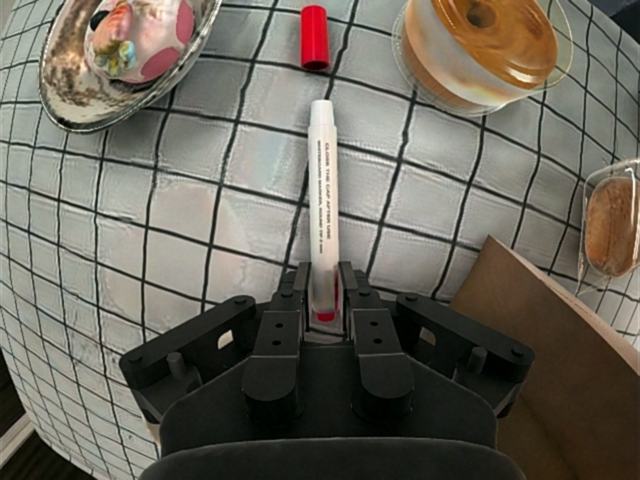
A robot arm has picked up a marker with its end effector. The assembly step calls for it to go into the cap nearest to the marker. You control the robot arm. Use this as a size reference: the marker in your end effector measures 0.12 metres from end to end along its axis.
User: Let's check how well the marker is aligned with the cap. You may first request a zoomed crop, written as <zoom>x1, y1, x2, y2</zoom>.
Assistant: <zoom>230, 20, 390, 180</zoom>
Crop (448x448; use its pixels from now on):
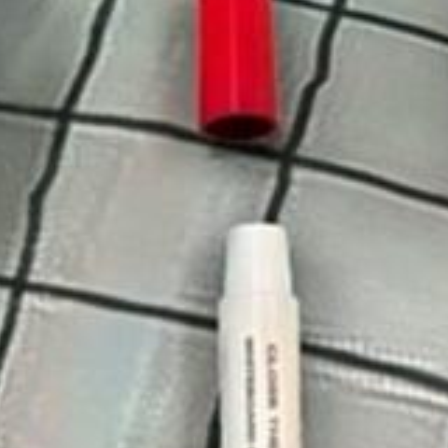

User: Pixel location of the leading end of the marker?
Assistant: [256, 230]

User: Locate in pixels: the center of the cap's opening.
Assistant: [238, 128]

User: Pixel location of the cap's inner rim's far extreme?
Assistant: [239, 140]

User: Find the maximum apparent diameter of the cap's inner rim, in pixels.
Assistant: 69

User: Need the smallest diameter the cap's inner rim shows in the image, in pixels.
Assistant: 25

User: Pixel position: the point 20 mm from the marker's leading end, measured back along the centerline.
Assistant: [258, 331]

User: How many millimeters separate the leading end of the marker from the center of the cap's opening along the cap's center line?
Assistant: 21.9 mm

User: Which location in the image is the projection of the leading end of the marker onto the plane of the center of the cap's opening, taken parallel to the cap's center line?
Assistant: [253, 127]

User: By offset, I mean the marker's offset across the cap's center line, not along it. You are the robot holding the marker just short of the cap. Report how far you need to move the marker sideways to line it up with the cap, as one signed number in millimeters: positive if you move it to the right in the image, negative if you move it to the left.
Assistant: -2.7 mm

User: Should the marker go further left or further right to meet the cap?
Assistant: left

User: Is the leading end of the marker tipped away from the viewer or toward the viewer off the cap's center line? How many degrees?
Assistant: 3° away

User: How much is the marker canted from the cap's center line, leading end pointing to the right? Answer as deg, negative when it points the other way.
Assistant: +1

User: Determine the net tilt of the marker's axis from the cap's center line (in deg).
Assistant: 3
